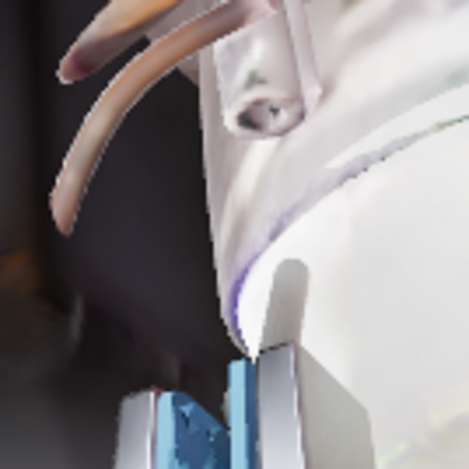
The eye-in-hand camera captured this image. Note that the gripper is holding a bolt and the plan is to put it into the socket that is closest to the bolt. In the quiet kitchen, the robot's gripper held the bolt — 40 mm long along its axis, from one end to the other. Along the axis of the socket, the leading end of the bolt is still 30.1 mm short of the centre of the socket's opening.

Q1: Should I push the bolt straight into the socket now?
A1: Not yet. Tilt the bolt's back end 10.3° to the right and 32.9° away from the viewer, pivoting on its leading end. Shift the bolt 0.5 mm to the left and 0.7 mm toward the viewer. Then guide it straight in.
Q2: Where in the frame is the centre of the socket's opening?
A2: [265, 118]
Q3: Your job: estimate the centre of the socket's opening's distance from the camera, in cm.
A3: 19.1 cm
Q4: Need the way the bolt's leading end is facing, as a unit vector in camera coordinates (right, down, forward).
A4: [0.18, -0.37, 0.91]
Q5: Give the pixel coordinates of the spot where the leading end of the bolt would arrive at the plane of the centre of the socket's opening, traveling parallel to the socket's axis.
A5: [269, 119]
